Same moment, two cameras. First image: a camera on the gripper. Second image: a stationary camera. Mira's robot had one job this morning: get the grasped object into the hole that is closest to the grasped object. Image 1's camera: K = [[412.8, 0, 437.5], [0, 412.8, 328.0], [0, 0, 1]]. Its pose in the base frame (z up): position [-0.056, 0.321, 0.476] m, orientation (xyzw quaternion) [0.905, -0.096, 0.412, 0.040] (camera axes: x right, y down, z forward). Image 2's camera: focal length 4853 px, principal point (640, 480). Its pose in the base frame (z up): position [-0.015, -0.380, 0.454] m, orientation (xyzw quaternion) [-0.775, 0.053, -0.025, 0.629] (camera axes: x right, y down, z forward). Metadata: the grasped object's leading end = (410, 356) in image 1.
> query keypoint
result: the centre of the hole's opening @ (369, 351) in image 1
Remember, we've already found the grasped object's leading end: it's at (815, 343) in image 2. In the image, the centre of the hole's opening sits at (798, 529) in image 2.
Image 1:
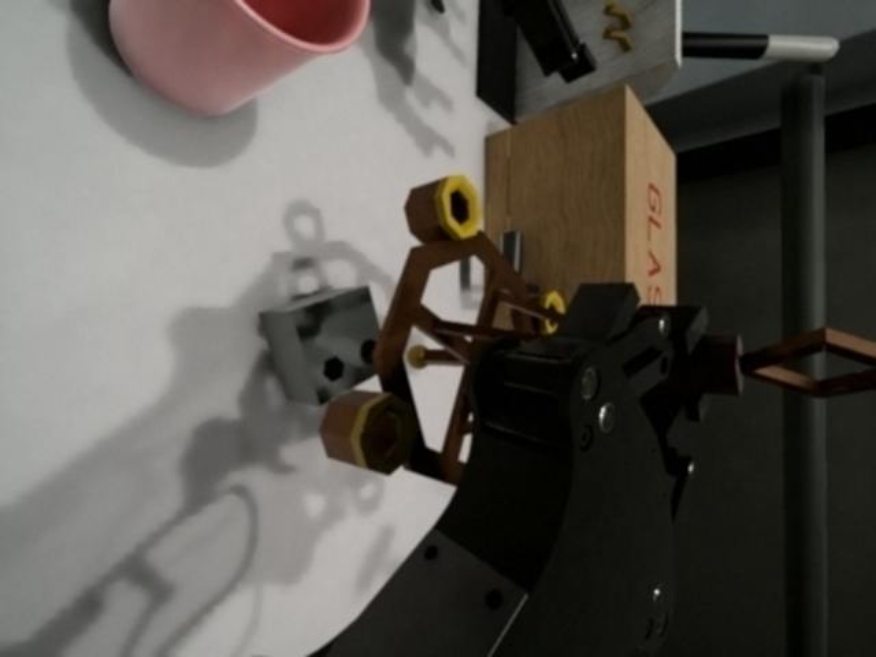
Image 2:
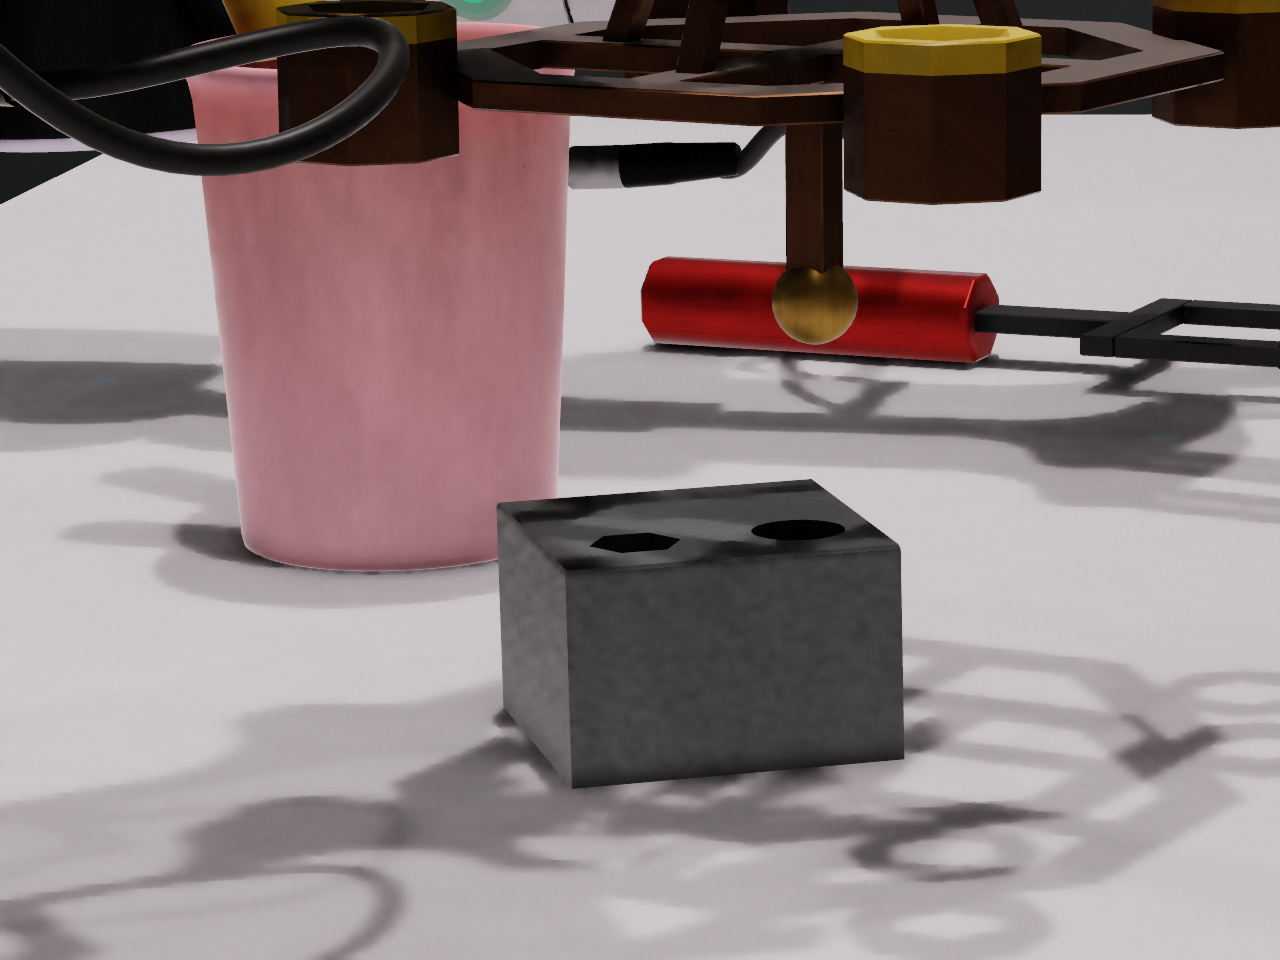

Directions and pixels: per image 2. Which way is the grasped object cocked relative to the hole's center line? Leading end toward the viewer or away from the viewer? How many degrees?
Toward, 1 degree
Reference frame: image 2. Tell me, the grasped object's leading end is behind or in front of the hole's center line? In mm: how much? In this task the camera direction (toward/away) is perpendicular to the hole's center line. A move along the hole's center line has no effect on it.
In front, 2 mm
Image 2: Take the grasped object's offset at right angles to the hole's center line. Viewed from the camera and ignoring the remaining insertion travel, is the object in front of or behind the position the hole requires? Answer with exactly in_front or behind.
in_front
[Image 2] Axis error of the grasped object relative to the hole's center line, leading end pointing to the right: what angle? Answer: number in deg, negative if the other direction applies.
-1
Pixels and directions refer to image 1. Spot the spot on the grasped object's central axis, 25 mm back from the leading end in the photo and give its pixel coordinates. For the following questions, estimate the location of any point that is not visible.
(449, 357)
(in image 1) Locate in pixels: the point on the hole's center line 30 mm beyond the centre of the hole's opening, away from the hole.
(410, 353)
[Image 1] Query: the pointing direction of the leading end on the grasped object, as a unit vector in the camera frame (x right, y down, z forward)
[-0.76, 0.03, 0.65]
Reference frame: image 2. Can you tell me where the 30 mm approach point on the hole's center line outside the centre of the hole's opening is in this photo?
(793, 320)
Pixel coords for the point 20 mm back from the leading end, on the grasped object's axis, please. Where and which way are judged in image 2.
(814, 201)
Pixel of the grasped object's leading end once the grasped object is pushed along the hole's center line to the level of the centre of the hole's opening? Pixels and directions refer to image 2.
(819, 532)
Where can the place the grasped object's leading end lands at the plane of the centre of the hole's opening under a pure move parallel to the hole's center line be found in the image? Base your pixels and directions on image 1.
(374, 354)
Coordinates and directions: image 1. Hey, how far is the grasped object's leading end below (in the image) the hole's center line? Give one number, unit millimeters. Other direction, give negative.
+1
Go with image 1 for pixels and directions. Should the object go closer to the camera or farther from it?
Closer
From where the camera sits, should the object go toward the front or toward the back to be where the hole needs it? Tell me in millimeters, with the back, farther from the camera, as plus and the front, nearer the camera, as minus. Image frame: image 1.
-3 mm
